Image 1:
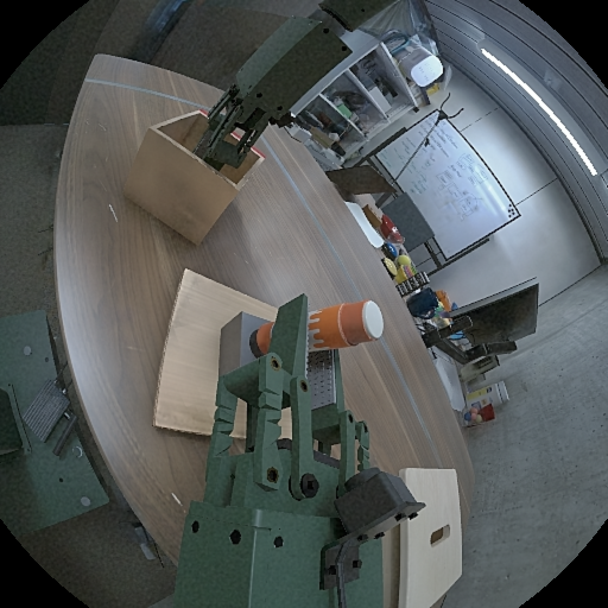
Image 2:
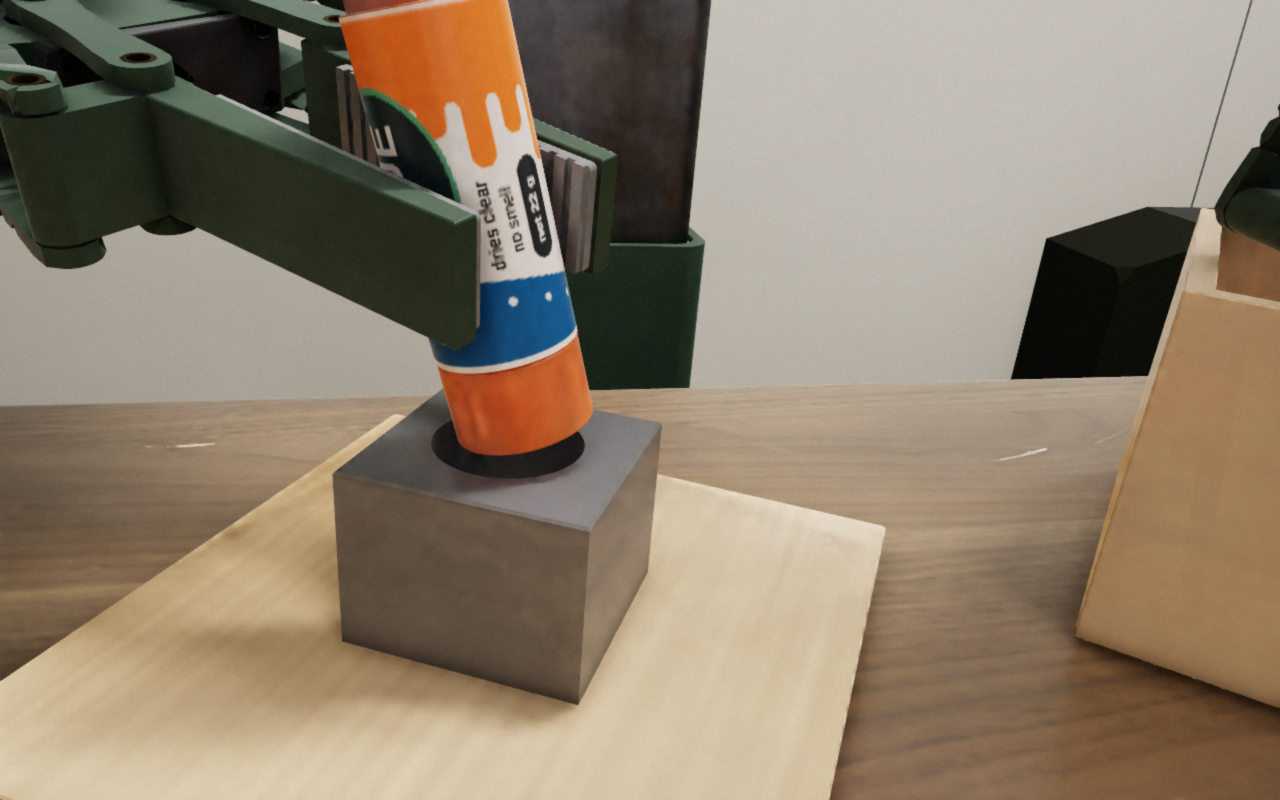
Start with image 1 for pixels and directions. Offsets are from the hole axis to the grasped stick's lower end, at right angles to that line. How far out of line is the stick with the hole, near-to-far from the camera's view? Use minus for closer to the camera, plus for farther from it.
+3.0 mm
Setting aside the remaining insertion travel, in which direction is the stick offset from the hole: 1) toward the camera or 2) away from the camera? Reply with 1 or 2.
2
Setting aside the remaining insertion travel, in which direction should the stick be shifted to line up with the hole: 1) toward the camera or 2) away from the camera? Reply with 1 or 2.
1
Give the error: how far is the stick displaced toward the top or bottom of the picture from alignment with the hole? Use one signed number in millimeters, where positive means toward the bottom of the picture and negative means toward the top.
-2.6 mm
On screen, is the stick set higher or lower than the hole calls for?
higher
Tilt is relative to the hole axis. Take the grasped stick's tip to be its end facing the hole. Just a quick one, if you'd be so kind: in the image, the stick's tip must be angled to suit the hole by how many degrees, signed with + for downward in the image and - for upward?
+14°
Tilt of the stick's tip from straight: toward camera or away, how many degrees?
Away, 4°
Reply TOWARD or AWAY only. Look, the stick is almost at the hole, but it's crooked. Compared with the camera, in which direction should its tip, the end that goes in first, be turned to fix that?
TOWARD
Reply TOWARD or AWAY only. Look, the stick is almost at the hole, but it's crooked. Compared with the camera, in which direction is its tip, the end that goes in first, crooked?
AWAY
